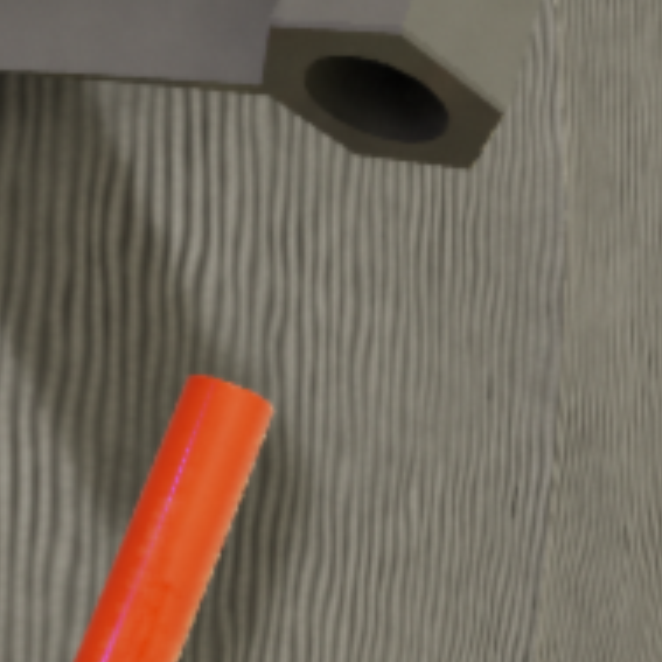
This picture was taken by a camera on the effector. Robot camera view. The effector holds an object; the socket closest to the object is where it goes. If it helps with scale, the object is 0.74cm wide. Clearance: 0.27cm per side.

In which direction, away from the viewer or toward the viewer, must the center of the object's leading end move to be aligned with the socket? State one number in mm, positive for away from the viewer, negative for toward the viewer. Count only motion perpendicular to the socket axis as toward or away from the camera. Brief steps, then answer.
Leading end at (230, 393), socket at (375, 100)
Gap along the axis ≈ 26.9 mm
Pushed straight in, it lands at (342, 109)
Its miss has a component of 20.0 px away from the viewer
Scale that way ≈ 5.38 px/mm
Offset = 20.0 / 5.38 = 3.7 mm
Answer: -3.7

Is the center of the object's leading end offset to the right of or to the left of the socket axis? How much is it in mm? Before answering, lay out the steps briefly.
Leading end at (230, 393), socket at (375, 100)
Gap along the axis ≈ 26.9 mm
Pushed straight in, it lands at (342, 109)
Its miss has a component of 27.9 px to the left
Scale that way ≈ 11.75 px/mm
Offset = 27.9 / 11.75 = 2.4 mm
Answer: 2.4 mm left

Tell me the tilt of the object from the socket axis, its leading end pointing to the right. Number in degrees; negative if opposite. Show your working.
Leading end at (230, 393)
10 mm back along its center line: (185, 510)
If it were straight, that would be at (183, 509)
The difference has a component of 2.1 px to the right
At about 12.83 px/mm, that's 2.1 / 12.83 = 0.2 mm
Its tail end leans asin(0.2 / 10) = 1° that way, so its leading end points to the left
Answer: -1
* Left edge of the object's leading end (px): (187, 377)
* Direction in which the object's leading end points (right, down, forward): [0.37, -0.90, 0.25]
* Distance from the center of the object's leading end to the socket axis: 4.4 mm
